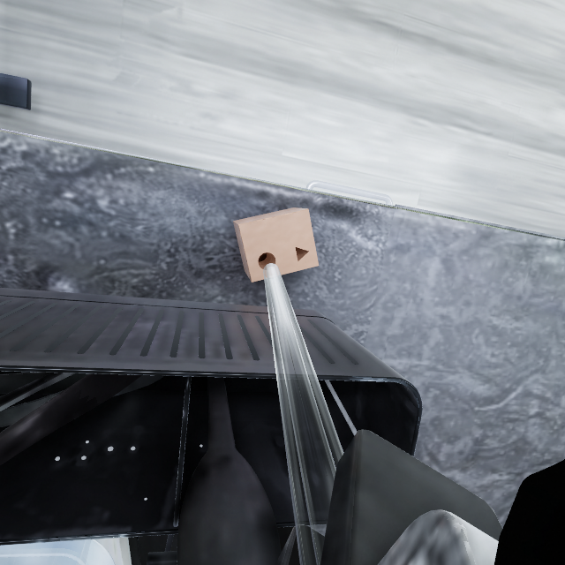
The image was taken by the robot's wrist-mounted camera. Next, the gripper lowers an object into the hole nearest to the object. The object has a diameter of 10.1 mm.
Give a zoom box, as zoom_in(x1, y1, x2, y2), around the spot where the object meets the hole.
zoom_in(240, 210, 340, 310)
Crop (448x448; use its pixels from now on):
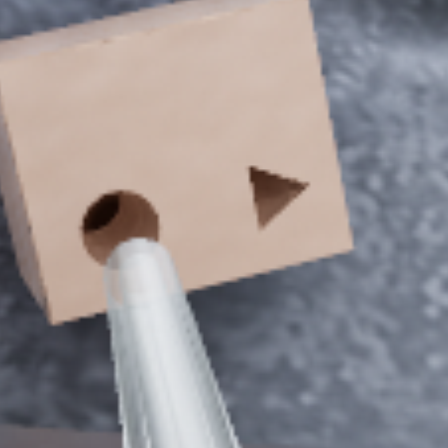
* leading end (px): (139, 274)
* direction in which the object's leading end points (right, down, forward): [-0.07, -0.22, 0.97]
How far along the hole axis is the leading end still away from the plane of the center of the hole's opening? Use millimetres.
Unclear from nearly end-on: probably 0 to 12 mm. A side view would settle it.
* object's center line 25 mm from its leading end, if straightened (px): (174, 309)
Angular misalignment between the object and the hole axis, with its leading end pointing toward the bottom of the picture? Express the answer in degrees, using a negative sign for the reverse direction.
-0.3
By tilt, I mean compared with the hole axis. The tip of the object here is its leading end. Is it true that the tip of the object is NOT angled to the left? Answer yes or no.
yes
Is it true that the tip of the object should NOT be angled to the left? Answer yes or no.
no
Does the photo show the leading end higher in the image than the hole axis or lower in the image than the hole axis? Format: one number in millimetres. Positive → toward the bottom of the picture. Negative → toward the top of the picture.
6
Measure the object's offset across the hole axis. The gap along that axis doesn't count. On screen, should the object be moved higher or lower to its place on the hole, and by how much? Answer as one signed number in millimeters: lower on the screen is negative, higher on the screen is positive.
+6 mm
